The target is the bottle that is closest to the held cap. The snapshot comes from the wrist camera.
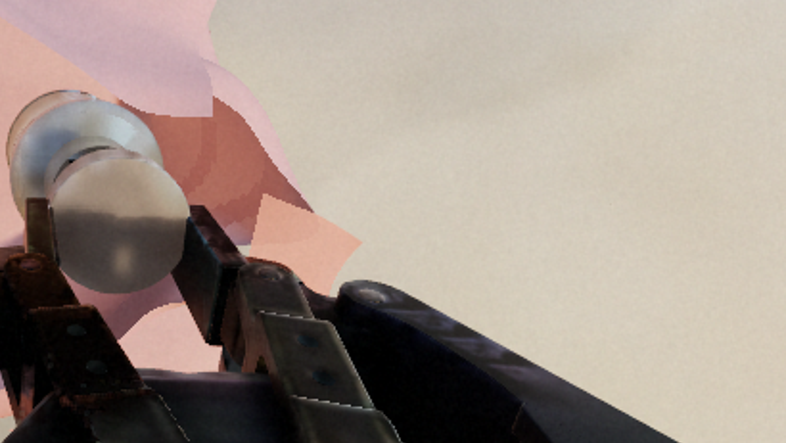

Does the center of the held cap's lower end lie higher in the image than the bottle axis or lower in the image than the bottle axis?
lower
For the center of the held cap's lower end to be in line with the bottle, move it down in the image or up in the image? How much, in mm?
up, 2 mm
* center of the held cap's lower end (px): (112, 214)
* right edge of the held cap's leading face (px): (180, 215)
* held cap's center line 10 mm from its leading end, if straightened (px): (120, 224)
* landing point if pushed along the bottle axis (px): (102, 201)
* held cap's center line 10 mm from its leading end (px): (116, 225)
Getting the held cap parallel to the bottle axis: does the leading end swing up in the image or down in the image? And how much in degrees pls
down, 2°
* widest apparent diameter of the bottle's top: 98 px
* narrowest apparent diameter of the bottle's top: 93 px
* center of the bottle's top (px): (100, 193)
